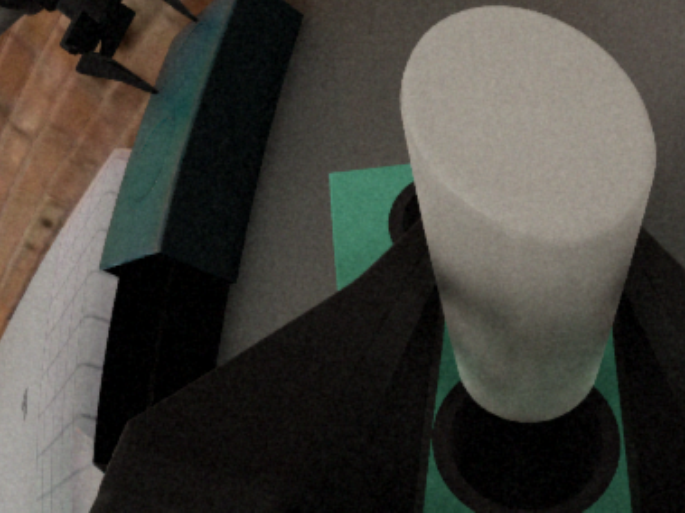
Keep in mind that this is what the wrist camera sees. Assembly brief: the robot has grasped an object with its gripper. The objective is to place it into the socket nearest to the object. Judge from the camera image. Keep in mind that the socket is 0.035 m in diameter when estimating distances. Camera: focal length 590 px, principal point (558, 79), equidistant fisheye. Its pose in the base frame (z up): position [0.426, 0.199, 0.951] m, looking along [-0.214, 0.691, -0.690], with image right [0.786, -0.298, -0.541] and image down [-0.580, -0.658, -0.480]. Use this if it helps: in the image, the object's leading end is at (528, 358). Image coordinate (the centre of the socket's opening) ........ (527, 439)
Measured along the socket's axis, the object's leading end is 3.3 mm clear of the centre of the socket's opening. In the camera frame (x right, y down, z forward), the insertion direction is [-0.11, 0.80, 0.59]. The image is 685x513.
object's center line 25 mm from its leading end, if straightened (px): (536, 306)
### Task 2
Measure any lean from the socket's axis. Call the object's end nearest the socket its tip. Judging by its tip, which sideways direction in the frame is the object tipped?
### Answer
Right
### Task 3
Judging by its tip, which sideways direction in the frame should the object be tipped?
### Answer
Left
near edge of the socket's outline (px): (514, 508)
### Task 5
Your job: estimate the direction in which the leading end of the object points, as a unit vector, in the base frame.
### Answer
[-0.62, -0.03, -0.79]
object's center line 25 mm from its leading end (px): (529, 314)
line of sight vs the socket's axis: 18.7 degrees
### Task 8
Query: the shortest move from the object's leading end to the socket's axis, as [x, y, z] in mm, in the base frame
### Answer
[-3.1, -19.2, 5.0]
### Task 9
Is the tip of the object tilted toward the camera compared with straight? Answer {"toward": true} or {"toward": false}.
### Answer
{"toward": false}
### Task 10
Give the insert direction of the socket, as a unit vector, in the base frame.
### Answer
[-0.68, -0.08, -0.73]
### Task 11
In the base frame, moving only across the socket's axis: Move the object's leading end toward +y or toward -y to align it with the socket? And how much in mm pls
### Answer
19 mm -y
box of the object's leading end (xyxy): [457, 298, 598, 423]
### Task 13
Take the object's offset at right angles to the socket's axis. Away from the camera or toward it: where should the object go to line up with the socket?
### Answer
Toward it
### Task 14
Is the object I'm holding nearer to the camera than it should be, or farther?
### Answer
It's farther than it should be.
